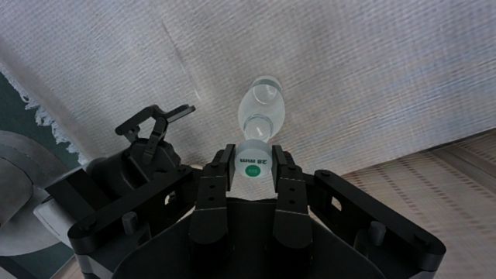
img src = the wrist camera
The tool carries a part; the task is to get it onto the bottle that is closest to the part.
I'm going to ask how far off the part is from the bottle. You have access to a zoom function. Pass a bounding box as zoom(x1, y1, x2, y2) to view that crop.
zoom(210, 110, 310, 210)
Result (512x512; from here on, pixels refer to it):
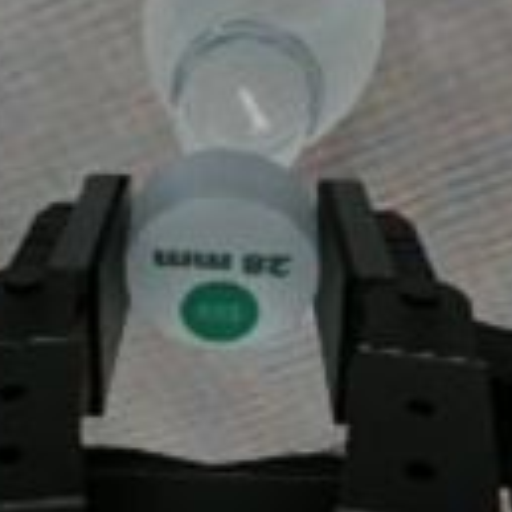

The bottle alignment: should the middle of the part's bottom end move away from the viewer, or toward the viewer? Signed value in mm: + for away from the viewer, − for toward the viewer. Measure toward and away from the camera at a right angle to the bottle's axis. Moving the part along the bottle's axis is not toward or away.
-4.8

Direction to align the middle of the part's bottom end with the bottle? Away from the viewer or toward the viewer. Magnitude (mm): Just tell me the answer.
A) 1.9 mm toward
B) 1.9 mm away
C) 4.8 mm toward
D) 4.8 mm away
C

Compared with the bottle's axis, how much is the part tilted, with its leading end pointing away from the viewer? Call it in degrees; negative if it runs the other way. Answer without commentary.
-6

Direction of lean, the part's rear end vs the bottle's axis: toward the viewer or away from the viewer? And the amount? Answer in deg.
Away, 6°

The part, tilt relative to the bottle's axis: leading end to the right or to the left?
Left

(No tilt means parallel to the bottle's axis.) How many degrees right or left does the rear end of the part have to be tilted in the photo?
6° left.

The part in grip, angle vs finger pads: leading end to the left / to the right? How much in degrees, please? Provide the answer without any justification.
0°
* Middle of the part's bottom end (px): (223, 227)
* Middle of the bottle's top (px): (240, 124)
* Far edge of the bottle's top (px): (228, 183)
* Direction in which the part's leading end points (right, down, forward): [0.04, -0.51, 0.86]
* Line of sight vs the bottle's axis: 22°
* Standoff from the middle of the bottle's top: 33.9 mm
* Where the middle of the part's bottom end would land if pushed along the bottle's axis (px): (239, 147)
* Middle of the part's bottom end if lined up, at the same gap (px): (223, 201)
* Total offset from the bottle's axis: 4.9 mm
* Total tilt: 8°
